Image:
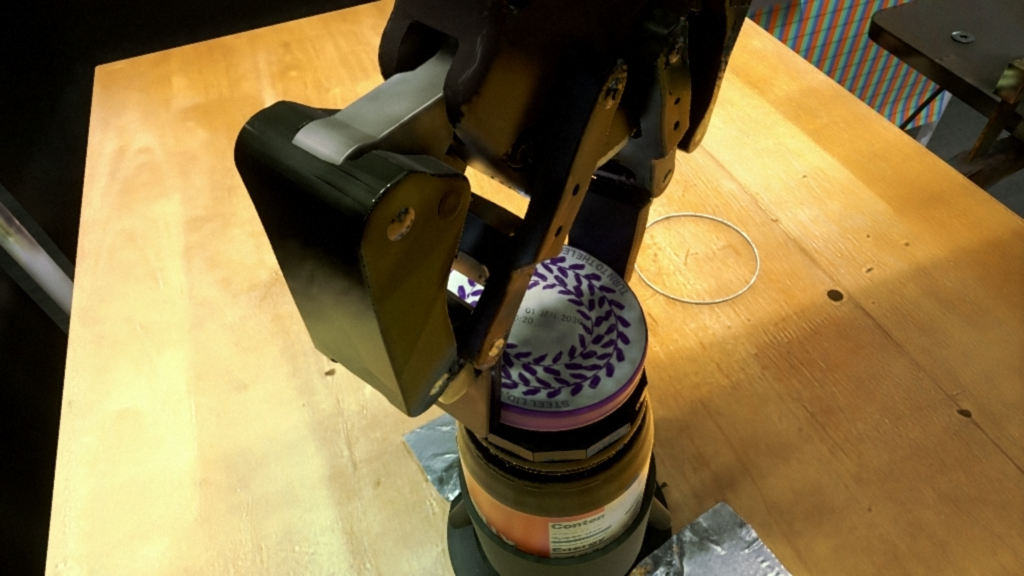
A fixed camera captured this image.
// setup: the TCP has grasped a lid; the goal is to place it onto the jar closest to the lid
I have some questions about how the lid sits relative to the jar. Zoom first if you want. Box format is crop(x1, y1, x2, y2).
crop(320, 160, 650, 490)
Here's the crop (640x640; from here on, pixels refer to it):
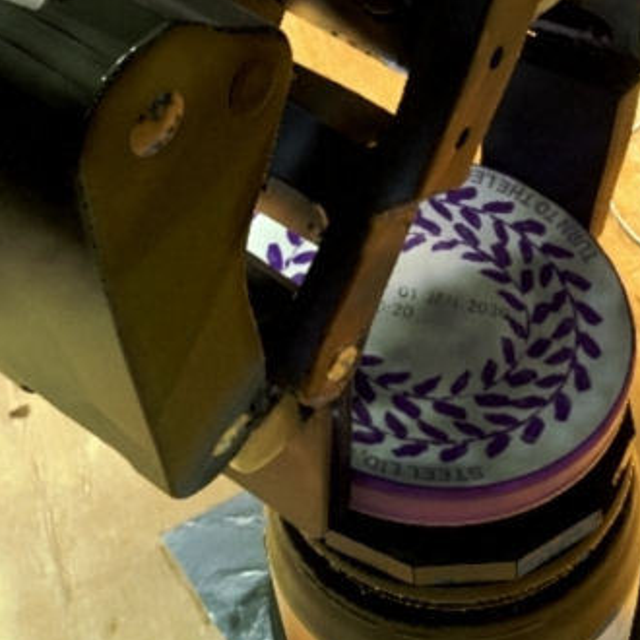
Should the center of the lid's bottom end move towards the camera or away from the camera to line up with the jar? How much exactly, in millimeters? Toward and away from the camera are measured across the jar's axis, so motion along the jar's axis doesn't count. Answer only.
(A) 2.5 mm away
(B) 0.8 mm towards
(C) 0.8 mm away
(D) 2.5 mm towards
D
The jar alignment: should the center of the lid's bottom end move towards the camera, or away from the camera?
towards
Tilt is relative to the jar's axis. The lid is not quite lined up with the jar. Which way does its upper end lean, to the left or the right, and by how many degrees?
To the right, 10.0°
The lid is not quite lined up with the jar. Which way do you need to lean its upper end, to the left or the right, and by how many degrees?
To the left, 10.0°
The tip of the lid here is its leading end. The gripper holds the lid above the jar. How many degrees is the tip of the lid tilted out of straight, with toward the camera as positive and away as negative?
-1.5°
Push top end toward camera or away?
away
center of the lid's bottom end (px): (422, 334)
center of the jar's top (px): (450, 402)
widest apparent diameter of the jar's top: 362 px
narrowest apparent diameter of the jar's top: 301 px
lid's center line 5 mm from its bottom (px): (427, 315)
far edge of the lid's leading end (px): (418, 179)
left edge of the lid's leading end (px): (210, 320)
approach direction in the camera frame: [0.06, 0.66, 0.75]
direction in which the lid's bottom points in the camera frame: [-0.11, 0.63, 0.77]
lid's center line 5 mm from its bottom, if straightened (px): (421, 315)
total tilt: 10.1°
